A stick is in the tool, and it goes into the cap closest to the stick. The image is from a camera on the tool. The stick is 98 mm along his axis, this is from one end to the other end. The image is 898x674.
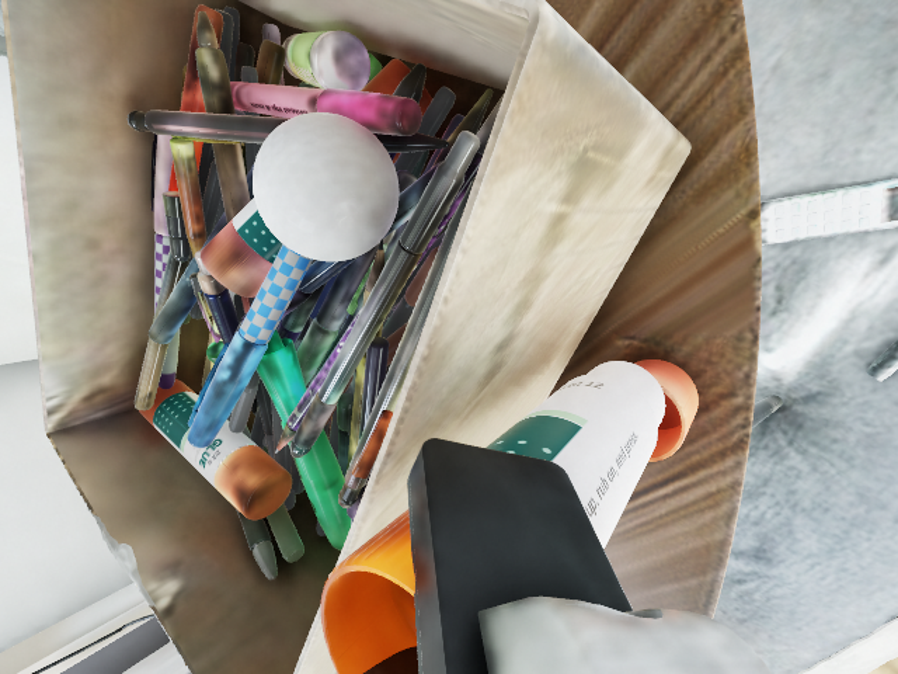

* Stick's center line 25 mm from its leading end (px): (594, 432)
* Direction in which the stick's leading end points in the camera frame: [0.57, -0.20, 0.80]
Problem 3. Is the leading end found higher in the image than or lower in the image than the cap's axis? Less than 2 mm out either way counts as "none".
Higher
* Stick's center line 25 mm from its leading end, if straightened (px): (591, 431)
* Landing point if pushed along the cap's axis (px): (626, 394)
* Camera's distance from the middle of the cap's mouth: 14.7 cm
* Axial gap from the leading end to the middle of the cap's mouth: 6 mm
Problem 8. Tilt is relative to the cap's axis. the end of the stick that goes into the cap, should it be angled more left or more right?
right
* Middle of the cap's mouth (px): (637, 420)
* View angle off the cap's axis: 25 degrees
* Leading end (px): (620, 400)
